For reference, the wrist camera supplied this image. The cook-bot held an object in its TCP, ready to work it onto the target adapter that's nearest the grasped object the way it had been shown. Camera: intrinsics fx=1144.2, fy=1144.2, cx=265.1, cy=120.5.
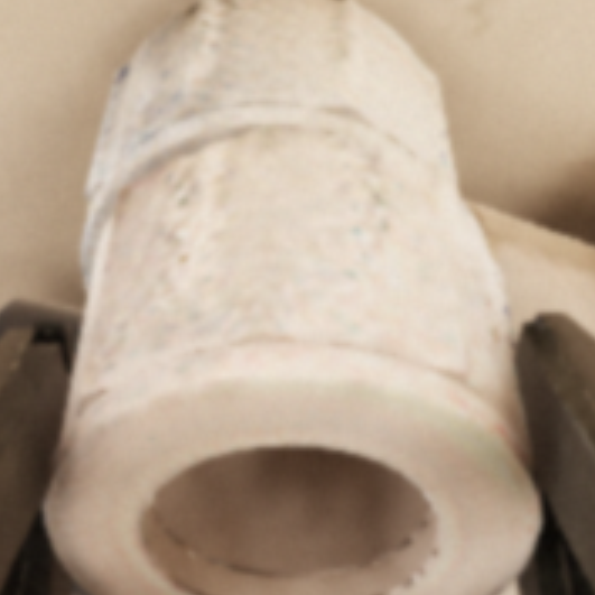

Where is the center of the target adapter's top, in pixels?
[270, 280]
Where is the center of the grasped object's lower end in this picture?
[292, 284]
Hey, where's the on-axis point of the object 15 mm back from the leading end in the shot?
[291, 412]
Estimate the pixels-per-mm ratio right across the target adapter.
10.1
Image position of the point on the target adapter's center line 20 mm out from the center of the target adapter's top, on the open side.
[265, 441]
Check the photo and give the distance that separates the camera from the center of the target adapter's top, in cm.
11.4 cm
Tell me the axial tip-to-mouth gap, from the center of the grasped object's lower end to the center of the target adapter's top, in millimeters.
3.0 mm
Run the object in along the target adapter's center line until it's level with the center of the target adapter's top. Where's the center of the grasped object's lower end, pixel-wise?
[292, 263]
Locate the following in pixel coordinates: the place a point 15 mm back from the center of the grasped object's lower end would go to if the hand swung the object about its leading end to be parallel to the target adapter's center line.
[291, 405]
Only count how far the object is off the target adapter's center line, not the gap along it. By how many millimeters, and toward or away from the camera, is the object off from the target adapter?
2.3 mm toward the camera.
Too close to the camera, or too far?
Too close.
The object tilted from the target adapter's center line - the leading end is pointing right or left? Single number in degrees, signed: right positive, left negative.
0
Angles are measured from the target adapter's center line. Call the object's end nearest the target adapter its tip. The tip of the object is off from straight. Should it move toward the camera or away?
away
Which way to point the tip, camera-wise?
Away from the camera.
